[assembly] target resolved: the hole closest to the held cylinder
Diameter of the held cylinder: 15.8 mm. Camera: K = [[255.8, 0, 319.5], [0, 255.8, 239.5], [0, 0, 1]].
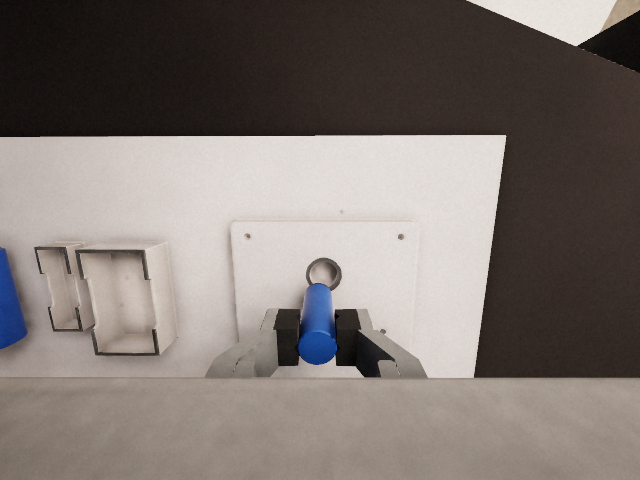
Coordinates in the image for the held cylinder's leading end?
(318, 295)
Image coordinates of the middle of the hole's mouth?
(323, 275)
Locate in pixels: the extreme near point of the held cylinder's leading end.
(318, 282)
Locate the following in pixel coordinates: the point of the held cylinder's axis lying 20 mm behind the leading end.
(317, 312)
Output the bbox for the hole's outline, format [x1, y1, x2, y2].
[309, 261, 337, 288]
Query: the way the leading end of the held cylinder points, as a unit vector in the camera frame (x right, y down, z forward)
[0.00, -0.22, 0.98]
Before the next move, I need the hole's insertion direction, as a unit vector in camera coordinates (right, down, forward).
[0.01, -0.20, 0.98]
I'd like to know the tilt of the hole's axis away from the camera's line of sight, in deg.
19
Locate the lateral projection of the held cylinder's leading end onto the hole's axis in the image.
(323, 279)
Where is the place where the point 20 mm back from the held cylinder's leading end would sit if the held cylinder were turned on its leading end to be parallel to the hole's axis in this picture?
(317, 311)
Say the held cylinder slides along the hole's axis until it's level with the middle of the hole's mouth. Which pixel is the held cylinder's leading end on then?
(318, 290)
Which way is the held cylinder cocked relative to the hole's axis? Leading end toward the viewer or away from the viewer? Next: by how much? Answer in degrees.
1 degree toward
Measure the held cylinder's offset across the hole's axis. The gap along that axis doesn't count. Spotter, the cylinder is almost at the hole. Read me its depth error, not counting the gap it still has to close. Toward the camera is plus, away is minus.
-9.7 mm
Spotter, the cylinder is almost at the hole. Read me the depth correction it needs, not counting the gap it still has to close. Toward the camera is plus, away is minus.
+9.7 mm
